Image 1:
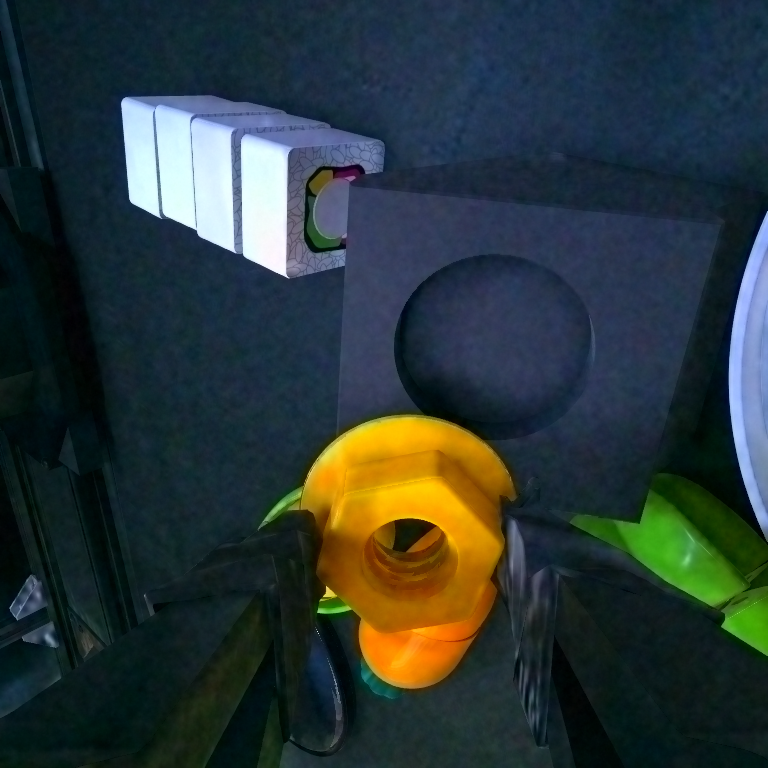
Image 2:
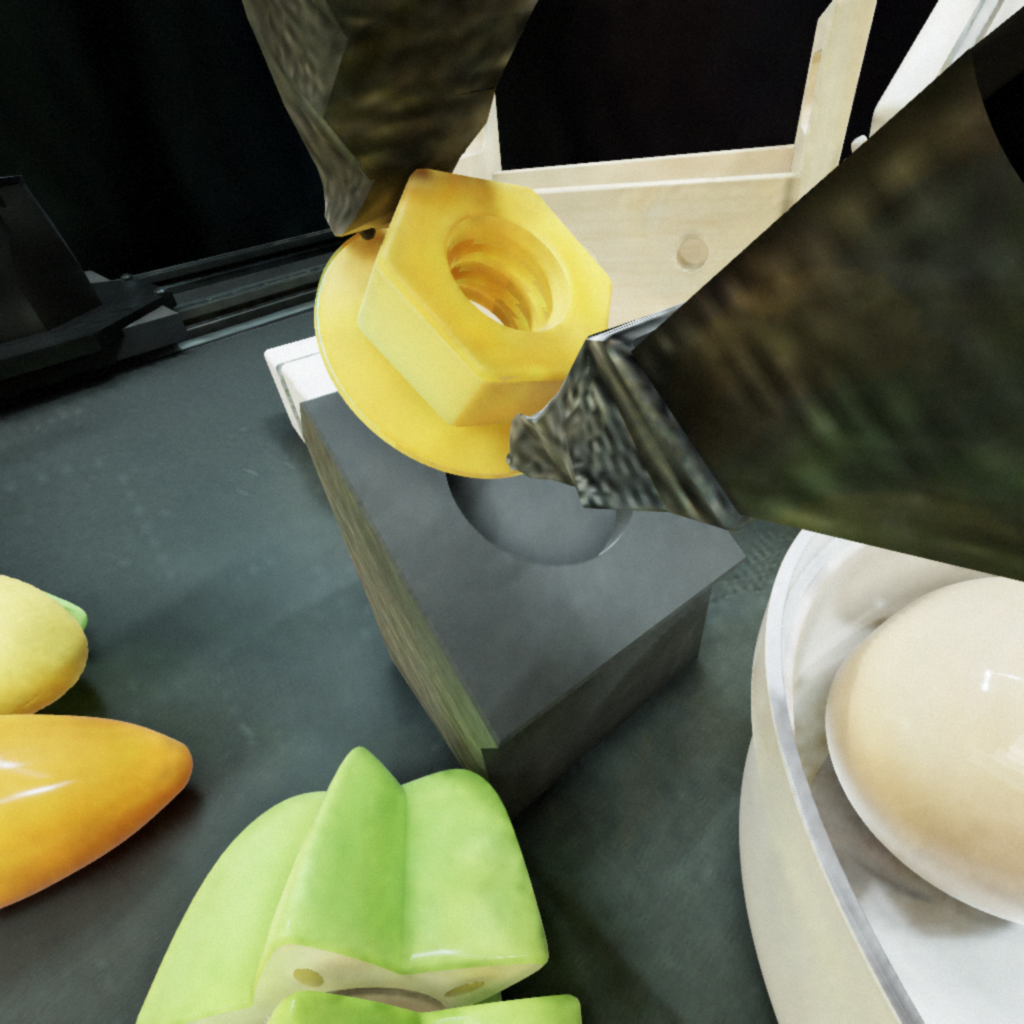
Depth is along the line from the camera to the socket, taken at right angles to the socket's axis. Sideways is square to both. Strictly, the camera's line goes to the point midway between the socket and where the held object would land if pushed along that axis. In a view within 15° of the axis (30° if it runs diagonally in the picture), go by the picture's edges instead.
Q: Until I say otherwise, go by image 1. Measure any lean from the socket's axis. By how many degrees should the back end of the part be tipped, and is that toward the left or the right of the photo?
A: 8°, toward the left.

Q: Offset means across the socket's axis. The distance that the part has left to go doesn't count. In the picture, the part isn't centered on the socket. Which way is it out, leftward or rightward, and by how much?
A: Leftward, 9.5 mm

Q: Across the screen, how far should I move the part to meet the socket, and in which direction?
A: 9.5 mm to the right

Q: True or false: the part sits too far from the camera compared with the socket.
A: True

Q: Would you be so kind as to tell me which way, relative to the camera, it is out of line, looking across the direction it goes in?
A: Away from the camera

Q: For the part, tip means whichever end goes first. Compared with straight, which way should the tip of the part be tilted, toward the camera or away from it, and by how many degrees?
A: Toward the camera, 6°
